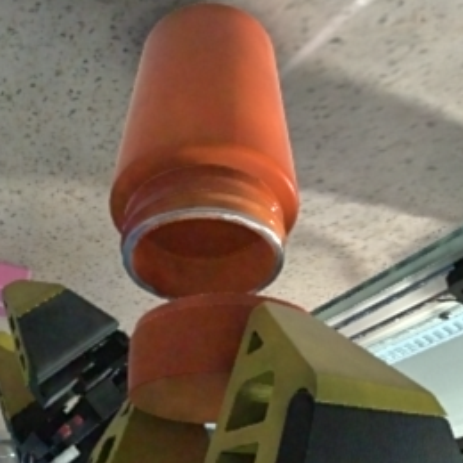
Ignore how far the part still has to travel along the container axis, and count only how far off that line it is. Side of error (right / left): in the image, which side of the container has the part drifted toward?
Right
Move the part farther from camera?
No
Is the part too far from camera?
Yes
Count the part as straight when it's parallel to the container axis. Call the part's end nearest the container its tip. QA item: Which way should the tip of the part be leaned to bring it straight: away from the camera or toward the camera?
The tip should be leaned 3° away from the camera.
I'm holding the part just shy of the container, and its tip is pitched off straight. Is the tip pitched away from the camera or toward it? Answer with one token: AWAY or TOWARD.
TOWARD
